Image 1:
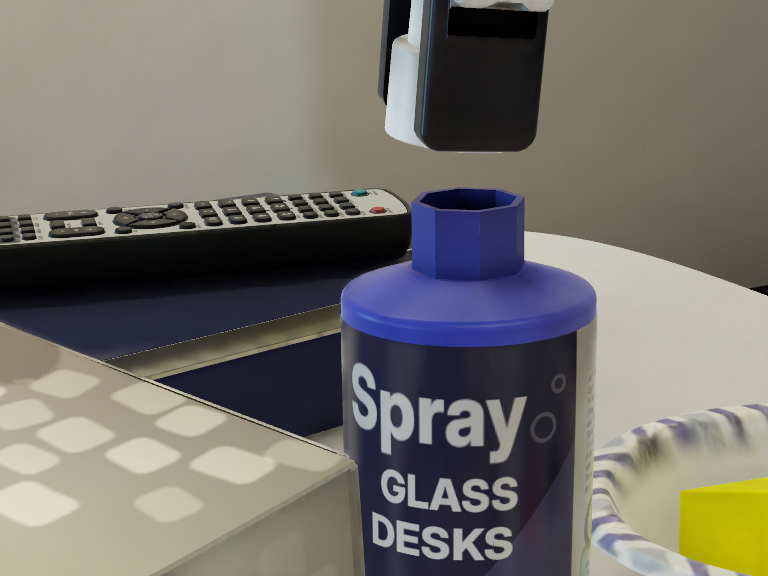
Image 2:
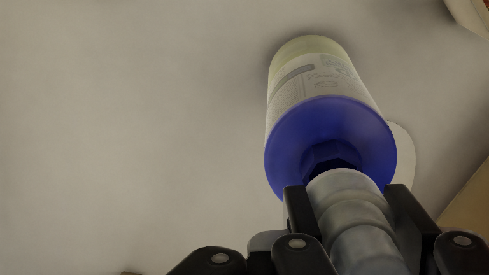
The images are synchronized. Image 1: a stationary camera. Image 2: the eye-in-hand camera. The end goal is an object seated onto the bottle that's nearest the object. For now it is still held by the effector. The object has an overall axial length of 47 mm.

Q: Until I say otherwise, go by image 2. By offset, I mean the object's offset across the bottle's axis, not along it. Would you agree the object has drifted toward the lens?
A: No

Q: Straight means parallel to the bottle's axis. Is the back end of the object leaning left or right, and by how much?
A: Right, 5°

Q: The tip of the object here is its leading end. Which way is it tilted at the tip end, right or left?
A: left

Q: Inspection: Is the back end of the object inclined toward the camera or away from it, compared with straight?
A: The back end is inclined 5° toward the camera.
